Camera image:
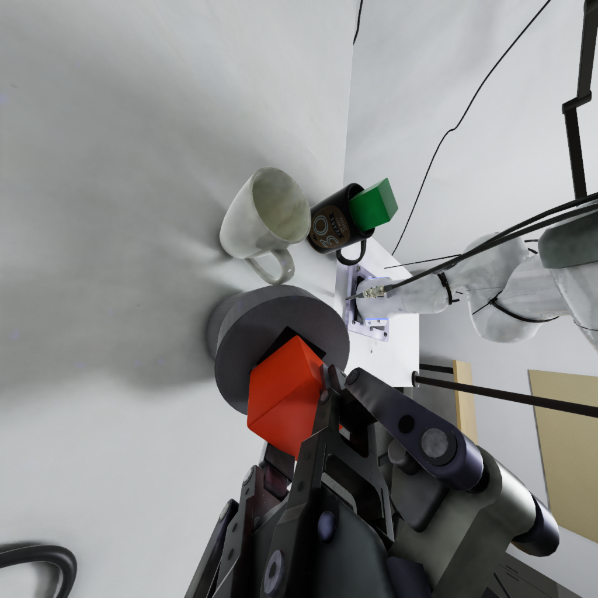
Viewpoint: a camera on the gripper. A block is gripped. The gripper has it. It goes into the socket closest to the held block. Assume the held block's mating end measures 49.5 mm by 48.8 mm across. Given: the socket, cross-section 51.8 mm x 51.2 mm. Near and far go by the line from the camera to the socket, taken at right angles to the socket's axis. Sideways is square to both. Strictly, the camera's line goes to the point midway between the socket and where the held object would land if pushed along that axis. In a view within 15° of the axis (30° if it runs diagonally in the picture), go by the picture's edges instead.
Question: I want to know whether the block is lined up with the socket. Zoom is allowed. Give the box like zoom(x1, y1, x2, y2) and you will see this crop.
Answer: zoom(220, 260, 370, 410)
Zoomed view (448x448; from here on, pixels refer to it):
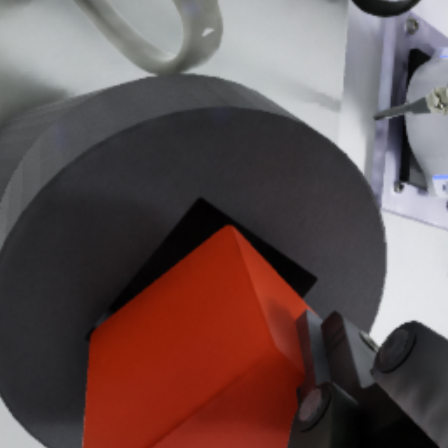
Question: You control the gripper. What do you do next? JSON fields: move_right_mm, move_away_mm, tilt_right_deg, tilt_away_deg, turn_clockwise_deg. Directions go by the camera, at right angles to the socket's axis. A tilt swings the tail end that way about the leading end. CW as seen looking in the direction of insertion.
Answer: {"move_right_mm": 1.1, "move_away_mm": -2.0, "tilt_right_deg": 8, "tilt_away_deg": 1, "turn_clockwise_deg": -10}
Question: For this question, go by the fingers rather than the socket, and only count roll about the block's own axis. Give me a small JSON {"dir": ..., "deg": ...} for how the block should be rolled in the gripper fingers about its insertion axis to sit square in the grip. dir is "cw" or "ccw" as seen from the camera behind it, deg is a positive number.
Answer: {"dir": "ccw", "deg": 11}
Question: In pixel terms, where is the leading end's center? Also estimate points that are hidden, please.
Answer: (213, 328)
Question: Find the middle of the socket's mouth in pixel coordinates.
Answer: (207, 307)
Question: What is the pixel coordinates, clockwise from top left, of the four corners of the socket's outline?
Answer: (199, 195), (318, 278), (215, 405), (82, 339)
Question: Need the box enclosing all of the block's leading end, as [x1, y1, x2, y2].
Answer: [89, 220, 328, 425]
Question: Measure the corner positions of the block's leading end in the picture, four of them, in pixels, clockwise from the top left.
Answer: (89, 332), (228, 220), (328, 326), (200, 425)
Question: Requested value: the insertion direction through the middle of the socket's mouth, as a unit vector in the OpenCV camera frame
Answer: [-0.31, -0.27, 0.91]
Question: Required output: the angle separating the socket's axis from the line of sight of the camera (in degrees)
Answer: 38°
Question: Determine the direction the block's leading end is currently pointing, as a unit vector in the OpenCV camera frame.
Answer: [-0.18, -0.31, 0.93]
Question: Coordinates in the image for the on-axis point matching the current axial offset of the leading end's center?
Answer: (214, 322)
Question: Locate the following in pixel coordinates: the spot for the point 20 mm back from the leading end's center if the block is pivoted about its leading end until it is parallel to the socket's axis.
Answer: (235, 376)
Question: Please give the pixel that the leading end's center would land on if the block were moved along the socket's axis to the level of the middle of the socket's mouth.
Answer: (206, 313)
